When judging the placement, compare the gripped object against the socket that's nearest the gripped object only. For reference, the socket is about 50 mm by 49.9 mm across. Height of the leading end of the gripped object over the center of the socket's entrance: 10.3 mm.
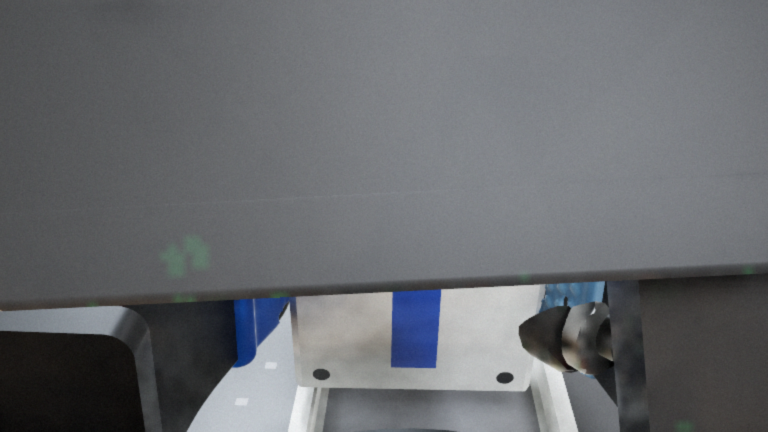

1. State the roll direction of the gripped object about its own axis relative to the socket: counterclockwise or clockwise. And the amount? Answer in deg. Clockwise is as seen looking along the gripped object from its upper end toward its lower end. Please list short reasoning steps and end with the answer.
Across its lower end, its midline runs from (305, 309) to (517, 313)
Matched to the socket, that would run from (306, 307) to (517, 314)
So it's rolled about 1° counterclockwise
Answer: 1° counterclockwise

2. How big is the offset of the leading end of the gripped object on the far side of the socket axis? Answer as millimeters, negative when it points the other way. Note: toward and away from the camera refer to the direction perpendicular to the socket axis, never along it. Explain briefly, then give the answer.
Lower end at (411, 311), socket at (432, 378)
Gap along the axis ≈ 10.3 mm
Pushed straight in, it lands at (410, 350)
Its miss has a component of 27.2 px to the far side
Scale that way ≈ 2.43 px/mm
Offset = 27.2 / 2.43 = 11.2 mm
Answer: 11.2

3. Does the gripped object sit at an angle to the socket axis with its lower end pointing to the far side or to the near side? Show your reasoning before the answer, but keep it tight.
If it were straight, the gripped object would be seen about 61° from end-on
It's seen about 45° from end-on
Its upper end leans 61 - 45 = 16° to the near side, so its lower end points to the far side
Answer: far side

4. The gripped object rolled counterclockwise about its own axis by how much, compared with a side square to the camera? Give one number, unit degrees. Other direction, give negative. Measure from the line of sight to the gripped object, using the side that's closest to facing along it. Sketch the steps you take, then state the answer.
Across its lower end, its midline runs from (305, 309) to (517, 313)
Square to the camera, that would run from (306, 306) to (517, 316)
So it's rolled about 2° counterclockwise
Answer: 2

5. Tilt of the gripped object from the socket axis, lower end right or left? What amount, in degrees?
0°

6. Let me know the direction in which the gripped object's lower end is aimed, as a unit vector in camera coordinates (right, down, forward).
[-0.01, 0.78, 0.62]

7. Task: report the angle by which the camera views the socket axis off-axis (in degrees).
56

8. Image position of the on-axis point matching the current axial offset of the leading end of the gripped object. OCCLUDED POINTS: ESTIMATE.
(433, 338)
